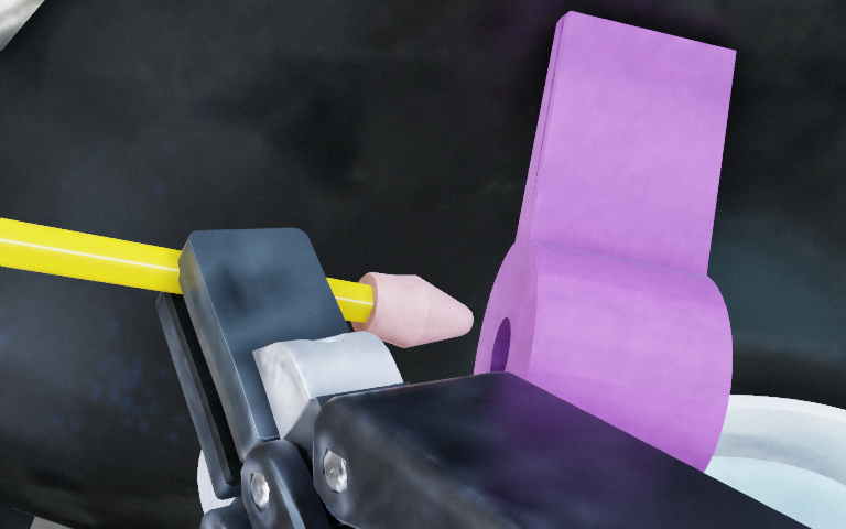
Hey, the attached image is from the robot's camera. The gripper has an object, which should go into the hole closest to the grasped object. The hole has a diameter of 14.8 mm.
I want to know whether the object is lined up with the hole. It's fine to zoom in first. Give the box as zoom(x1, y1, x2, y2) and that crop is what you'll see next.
zoom(240, 130, 600, 490)
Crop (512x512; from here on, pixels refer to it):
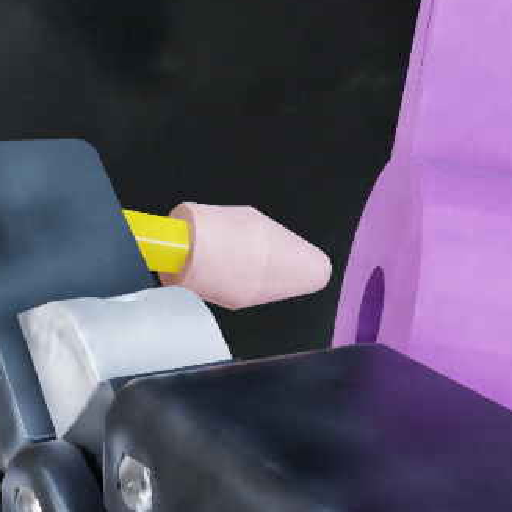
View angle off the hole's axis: 77.0°
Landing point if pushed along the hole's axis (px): [390, 284]

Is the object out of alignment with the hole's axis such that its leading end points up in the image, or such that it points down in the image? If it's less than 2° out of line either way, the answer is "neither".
neither
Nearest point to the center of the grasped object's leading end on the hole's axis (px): [303, 303]
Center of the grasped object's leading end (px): [321, 271]
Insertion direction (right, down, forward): [0.97, 0.19, 0.11]

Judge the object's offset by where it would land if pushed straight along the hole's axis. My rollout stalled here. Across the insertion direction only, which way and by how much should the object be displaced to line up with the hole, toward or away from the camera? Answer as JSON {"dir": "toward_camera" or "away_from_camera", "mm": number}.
{"dir": "away_from_camera", "mm": 9.3}

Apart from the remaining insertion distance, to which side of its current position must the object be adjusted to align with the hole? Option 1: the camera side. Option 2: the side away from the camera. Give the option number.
2
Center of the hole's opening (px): [369, 316]

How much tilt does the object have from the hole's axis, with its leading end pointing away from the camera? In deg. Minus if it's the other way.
22.2
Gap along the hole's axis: 9.9 mm
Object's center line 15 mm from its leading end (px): [225, 255]
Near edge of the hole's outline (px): [381, 319]
